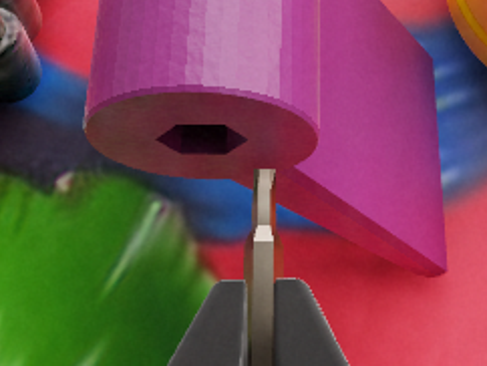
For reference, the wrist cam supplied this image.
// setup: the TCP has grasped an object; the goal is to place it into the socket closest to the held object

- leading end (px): (264, 169)
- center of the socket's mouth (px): (201, 139)
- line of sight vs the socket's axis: 68°
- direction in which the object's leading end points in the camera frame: [0.01, -0.87, 0.49]
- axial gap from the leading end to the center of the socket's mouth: 0.6 mm
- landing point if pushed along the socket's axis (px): (264, 165)
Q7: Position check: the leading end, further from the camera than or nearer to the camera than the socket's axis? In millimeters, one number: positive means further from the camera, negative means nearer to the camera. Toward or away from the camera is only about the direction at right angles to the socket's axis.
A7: 7.3
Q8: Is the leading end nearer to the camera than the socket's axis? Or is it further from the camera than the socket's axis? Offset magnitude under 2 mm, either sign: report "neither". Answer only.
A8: further
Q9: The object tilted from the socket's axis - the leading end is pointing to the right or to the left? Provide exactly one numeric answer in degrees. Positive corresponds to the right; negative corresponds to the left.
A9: -1
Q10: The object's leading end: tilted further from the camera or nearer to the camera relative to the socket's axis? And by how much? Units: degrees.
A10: nearer, 1°
